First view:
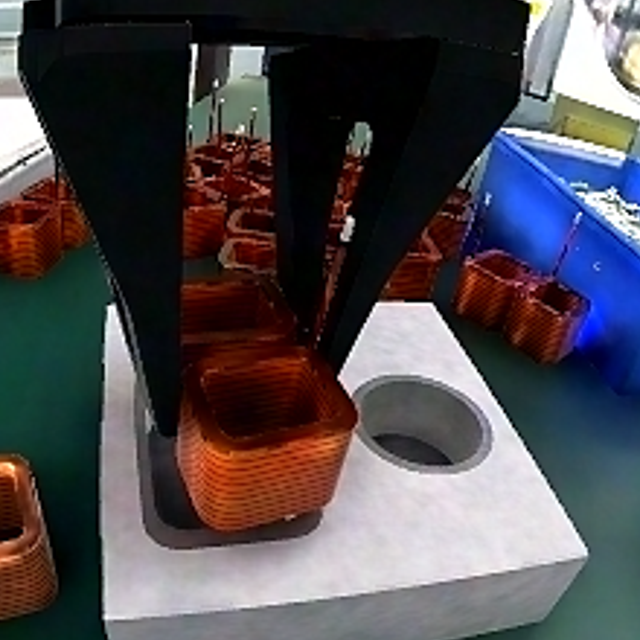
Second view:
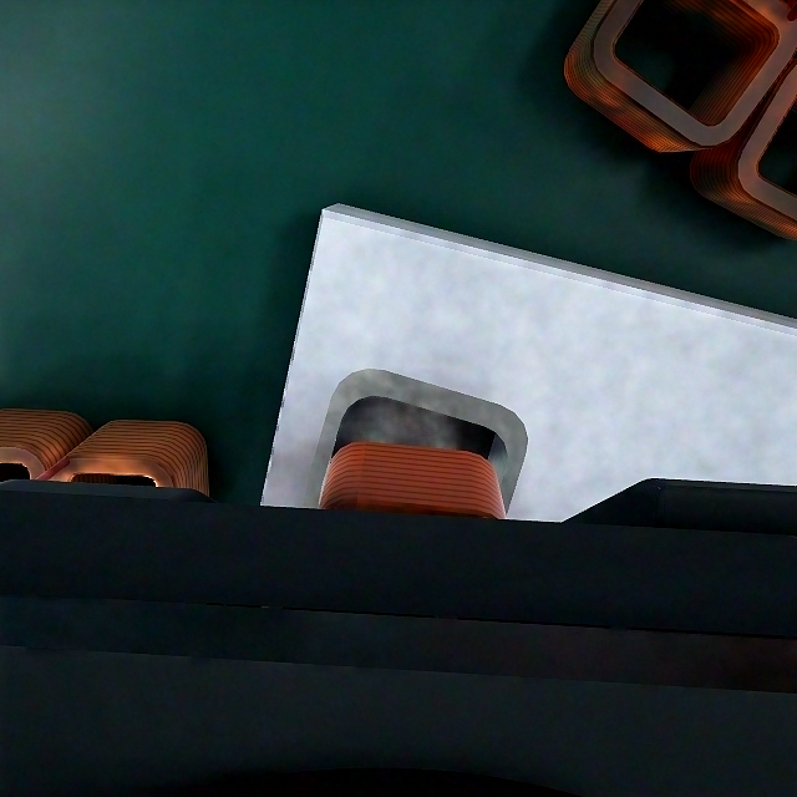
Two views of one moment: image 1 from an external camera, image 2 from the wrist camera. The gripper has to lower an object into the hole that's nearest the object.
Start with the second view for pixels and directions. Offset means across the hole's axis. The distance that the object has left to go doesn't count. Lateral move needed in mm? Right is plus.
-2.3 mm
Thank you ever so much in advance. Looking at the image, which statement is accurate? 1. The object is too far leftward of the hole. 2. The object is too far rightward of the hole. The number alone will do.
2
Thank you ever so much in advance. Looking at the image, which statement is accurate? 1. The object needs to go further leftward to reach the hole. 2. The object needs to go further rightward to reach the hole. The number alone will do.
1
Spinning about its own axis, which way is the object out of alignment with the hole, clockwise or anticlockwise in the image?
It's out anticlockwise.
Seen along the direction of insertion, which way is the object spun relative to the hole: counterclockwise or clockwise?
It's spun counterclockwise.
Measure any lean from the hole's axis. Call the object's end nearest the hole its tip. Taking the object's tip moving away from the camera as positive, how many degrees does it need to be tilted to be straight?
4°
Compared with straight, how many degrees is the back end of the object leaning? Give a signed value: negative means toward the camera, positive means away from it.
+4°
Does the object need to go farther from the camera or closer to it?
Closer to the camera, by 4.0 mm.
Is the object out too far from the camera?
Yes
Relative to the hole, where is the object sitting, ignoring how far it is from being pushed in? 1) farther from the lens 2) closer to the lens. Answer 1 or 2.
1
